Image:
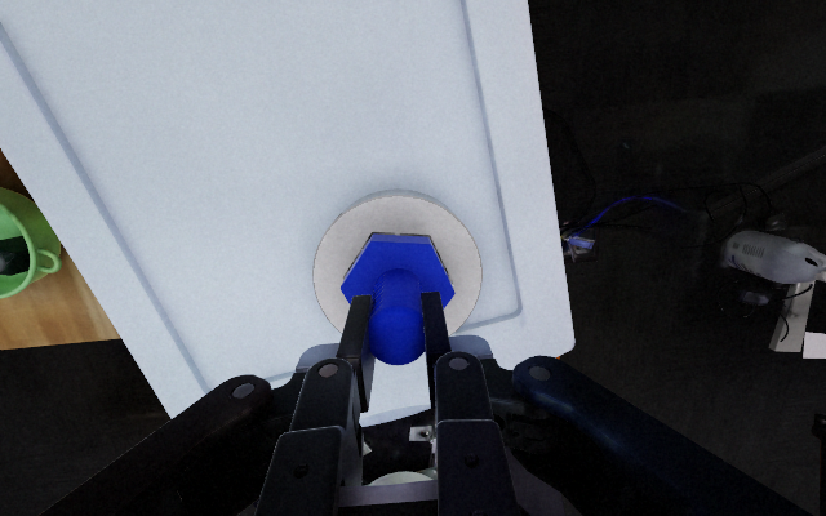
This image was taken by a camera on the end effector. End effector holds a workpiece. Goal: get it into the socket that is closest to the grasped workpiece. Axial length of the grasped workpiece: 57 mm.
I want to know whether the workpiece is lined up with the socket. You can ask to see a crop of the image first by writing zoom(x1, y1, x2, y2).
zoom(290, 160, 510, 380)
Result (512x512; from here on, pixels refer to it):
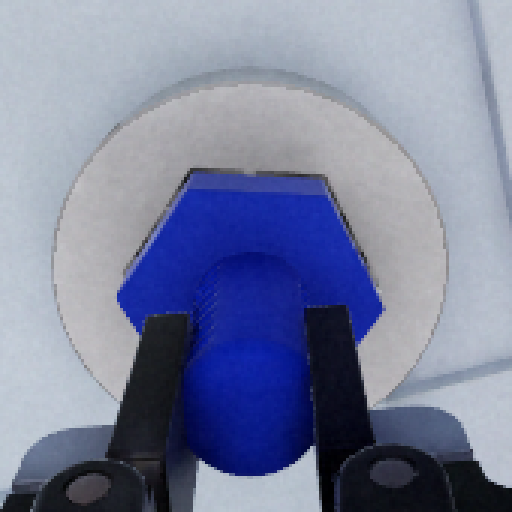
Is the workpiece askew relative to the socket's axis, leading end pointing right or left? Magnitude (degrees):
0 deg
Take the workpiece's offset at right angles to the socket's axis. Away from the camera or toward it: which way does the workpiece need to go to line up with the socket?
away
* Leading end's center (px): [252, 279]
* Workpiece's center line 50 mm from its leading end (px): [252, 399]
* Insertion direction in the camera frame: [-0.04, -0.31, 0.95]
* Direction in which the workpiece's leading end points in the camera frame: [-0.04, -0.30, 0.95]
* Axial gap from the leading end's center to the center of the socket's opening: 11.3 mm
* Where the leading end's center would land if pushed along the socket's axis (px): [252, 260]
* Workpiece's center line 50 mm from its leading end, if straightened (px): [251, 402]
